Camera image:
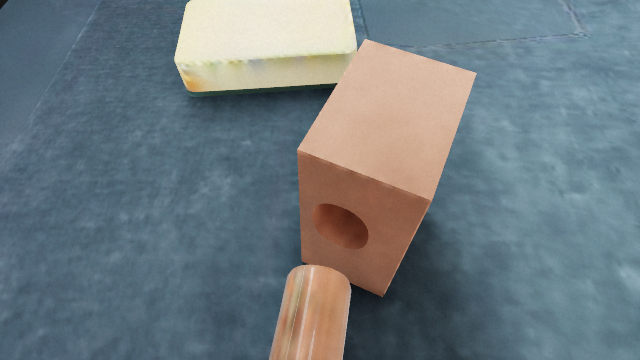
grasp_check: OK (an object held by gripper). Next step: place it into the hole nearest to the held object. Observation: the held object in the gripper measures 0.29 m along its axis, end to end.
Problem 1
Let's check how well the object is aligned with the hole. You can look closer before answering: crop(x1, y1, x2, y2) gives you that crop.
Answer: crop(200, 100, 460, 360)
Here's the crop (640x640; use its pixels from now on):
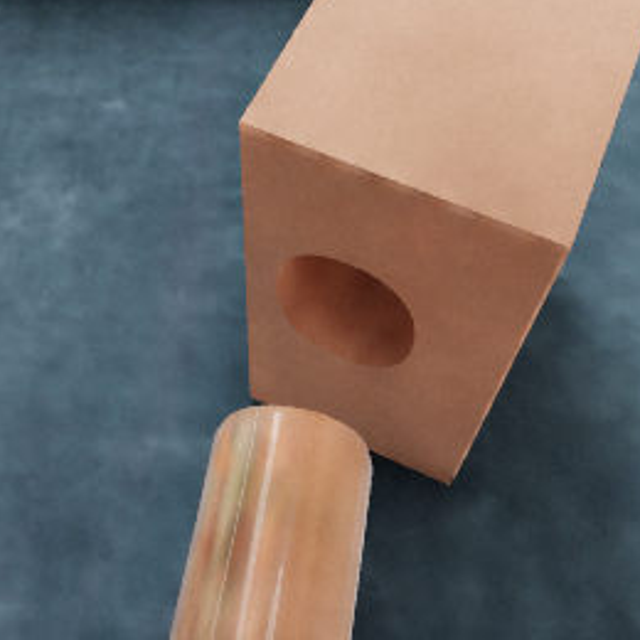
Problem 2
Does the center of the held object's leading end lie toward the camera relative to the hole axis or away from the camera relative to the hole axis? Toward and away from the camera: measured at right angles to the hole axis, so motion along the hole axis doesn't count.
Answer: toward
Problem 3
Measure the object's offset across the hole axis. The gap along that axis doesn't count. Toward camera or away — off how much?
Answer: 5.4 mm toward the camera.
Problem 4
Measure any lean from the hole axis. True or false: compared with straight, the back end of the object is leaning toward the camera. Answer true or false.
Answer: true
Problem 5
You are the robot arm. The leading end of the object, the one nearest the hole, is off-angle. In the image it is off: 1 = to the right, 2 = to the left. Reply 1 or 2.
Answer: 2
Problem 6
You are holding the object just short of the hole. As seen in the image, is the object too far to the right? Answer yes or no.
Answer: Yes
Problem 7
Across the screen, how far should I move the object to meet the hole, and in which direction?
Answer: 1.8 mm to the left
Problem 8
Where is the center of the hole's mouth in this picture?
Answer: (343, 314)
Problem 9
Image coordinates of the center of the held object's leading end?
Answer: (294, 448)
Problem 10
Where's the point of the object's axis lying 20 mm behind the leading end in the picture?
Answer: (267, 602)
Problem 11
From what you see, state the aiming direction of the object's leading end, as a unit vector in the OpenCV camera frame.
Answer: [0.17, -0.78, 0.60]
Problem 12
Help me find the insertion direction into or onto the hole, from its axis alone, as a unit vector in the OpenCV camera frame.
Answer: [0.41, -0.76, 0.50]
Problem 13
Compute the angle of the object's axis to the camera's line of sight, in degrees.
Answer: 67 deg
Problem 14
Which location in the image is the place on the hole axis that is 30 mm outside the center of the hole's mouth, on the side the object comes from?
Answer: (257, 496)
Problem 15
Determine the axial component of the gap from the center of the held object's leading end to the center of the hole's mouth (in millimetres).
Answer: 23.6 mm
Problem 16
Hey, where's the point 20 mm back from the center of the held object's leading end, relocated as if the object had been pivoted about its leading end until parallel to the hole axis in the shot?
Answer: (227, 592)
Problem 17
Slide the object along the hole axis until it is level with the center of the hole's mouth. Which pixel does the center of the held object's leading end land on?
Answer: (361, 305)
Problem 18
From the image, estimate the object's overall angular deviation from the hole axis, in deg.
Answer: 15 deg
